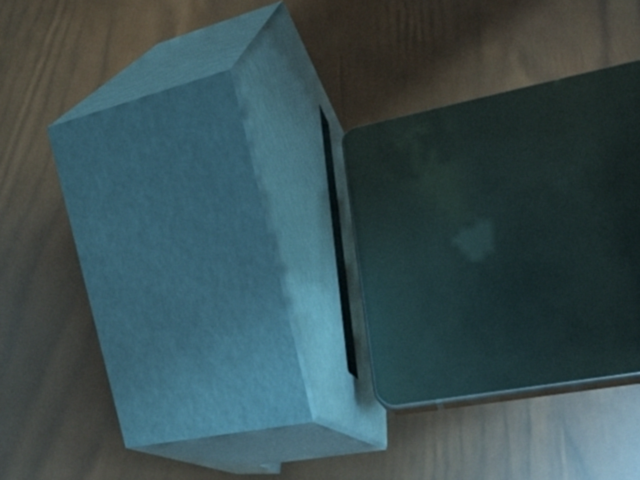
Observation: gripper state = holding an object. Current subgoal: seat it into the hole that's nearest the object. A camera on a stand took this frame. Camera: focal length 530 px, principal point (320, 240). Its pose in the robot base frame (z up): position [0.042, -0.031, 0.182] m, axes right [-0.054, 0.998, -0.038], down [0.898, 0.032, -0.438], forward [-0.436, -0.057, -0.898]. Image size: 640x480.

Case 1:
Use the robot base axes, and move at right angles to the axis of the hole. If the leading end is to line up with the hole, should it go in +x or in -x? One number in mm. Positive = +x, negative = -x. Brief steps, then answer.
Move down in the image ≈ -8.8 mm, along [0.87, 0.25, -0.42]
Move away from the camera ≈ 5.1 mm, along [-0.47, 0.18, -0.86]
x: -8.8 × 0.87 + 5.1 × -0.47 = -10.1 mm
=> -10.1
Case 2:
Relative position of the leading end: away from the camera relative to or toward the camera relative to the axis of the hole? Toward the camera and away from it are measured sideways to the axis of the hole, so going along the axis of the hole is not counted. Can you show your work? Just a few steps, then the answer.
Leading end at (357, 257), hole at (336, 227)
Gap along the axis ≈ 4.7 mm
Pushed straight in, it lands at (340, 261)
Its miss has a component of 4.1 px toward the camera
Scale that way ≈ 0.79 px/mm
Offset = 4.1 / 0.79 = 5.2 mm
=> Toward
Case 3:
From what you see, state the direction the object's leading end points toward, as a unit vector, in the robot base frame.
[0.14, -0.97, -0.22]
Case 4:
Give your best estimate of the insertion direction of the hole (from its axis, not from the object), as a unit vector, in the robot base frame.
[0.14, -0.95, -0.27]
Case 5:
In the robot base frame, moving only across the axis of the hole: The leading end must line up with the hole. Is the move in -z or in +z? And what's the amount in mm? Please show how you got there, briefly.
Move down in the image ≈ -8.8 mm, along [0.87, 0.25, -0.42]
Move away from the camera ≈ 5.1 mm, along [-0.47, 0.18, -0.86]
z: -8.8 × -0.42 + 5.1 × -0.86 = -0.7 mm
=> 0.7 mm -z
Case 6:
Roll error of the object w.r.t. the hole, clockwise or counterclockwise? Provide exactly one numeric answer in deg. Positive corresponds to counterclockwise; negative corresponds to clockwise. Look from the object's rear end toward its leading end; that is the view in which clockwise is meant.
-1
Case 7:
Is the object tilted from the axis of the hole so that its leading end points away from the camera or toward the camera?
Toward
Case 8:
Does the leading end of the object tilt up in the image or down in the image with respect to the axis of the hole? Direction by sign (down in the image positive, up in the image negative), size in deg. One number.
-1
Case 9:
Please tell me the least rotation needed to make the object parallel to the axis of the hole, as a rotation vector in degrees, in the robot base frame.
[3, 1, 0]
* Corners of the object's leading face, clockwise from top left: (339, 133), (346, 151), (380, 411), (373, 404)
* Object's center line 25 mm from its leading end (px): (457, 238)
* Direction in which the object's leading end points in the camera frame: [-0.96, 0.19, 0.19]
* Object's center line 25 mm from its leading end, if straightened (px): (457, 236)
